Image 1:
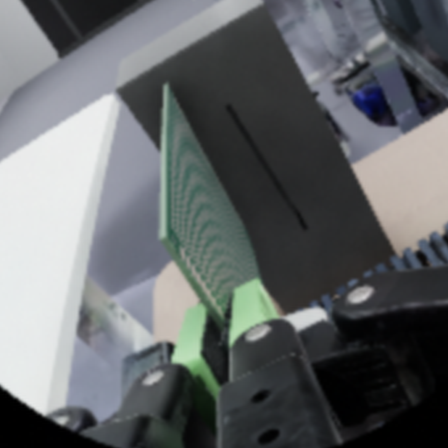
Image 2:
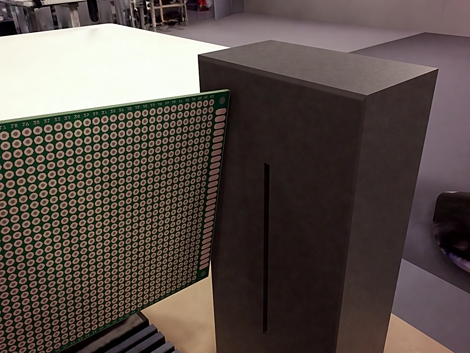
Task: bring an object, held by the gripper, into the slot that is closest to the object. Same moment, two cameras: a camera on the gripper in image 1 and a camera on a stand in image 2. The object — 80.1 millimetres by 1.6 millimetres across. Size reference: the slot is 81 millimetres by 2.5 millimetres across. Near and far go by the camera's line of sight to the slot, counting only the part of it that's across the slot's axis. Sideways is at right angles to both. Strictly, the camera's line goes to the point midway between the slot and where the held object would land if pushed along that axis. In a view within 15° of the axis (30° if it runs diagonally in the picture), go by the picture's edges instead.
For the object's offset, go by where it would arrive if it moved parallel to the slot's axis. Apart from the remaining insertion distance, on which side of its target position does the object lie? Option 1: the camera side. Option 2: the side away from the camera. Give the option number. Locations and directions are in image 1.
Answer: 1
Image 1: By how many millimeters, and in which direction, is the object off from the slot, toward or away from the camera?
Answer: 17.5 mm toward the camera
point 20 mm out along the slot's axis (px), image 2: (225, 283)
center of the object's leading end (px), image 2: (217, 192)
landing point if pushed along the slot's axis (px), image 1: (206, 157)
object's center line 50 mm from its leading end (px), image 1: (219, 220)
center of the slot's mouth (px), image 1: (270, 173)
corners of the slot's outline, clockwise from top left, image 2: (264, 162), (269, 164), (267, 337), (262, 333)
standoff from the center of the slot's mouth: 6.3 mm
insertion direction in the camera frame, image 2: [0.75, -0.32, 0.58]
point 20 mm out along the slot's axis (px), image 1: (279, 196)
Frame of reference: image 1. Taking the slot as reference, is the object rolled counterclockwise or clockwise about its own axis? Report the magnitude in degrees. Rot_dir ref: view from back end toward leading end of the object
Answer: clockwise, 5°
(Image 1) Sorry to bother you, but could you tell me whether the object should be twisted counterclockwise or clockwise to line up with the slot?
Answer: Counterclockwise
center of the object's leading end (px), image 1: (208, 164)
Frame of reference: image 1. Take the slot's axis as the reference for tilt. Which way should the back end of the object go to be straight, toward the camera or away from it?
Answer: Away from the camera, by 7°.
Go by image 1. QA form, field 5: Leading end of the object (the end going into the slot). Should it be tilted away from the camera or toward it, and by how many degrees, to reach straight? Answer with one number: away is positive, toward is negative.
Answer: -7°
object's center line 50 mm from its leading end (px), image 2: (93, 235)
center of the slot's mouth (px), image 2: (265, 259)
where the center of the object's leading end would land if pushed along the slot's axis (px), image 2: (229, 187)
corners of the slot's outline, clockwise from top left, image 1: (224, 106), (229, 103), (308, 228), (304, 231)
